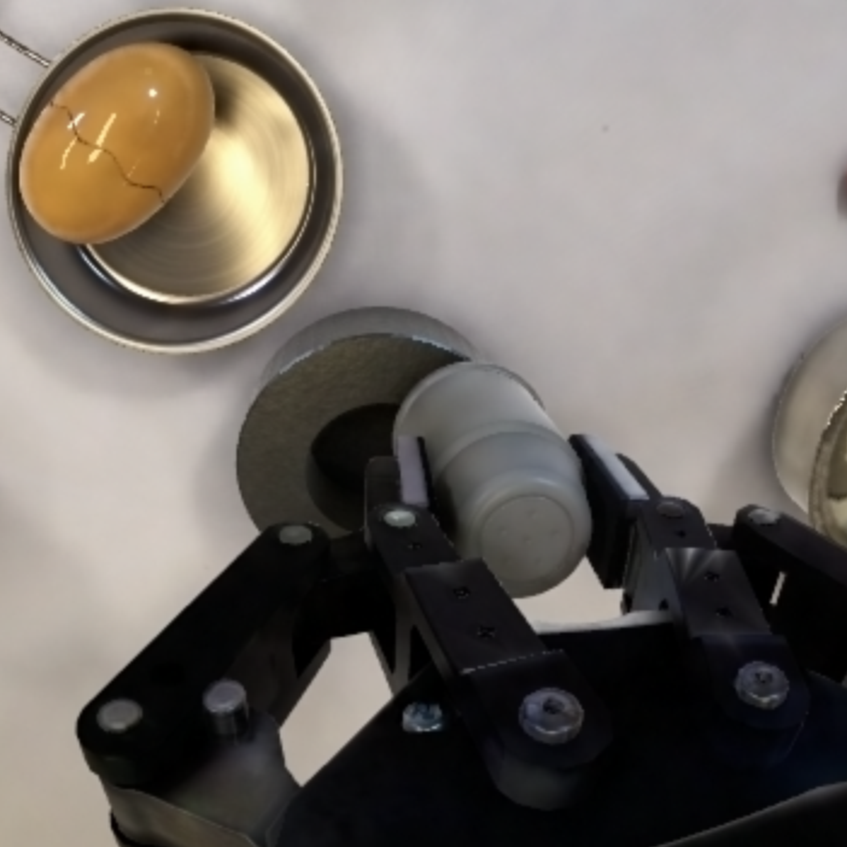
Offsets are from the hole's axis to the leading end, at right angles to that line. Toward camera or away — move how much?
8 mm away from the camera.
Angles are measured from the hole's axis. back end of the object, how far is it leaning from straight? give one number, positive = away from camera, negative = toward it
-9°
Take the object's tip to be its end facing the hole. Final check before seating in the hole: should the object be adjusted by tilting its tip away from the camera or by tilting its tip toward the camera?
It should be adjusted by tilting its tip 9° toward the camera.
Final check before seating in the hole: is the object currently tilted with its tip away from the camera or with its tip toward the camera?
It is tilted with its tip 9° away from the camera.
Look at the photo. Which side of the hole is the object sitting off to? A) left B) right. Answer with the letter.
B
